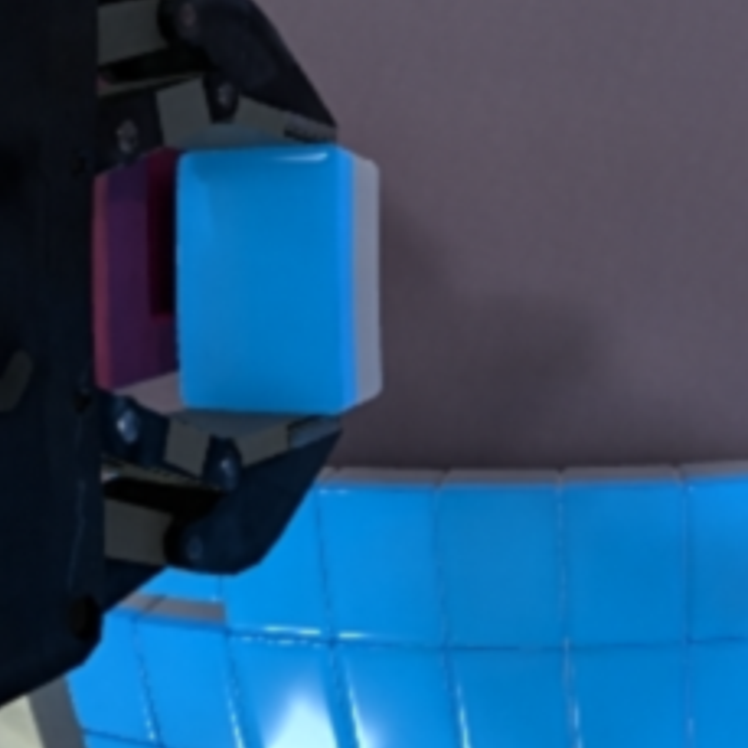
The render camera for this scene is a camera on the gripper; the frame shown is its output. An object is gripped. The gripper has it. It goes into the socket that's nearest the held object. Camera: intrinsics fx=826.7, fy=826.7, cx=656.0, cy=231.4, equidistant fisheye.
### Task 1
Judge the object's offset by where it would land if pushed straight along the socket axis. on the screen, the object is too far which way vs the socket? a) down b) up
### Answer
a
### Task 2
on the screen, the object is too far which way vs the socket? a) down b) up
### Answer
a
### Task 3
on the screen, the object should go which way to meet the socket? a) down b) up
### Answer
b
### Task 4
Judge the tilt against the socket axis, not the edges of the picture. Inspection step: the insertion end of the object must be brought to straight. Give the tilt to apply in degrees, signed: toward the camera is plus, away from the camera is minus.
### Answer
3°
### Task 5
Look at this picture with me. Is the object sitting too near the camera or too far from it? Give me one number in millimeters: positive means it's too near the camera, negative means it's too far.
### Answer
+5.2 mm
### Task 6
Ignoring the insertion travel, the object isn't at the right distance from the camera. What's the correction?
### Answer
Move it farther from the camera.
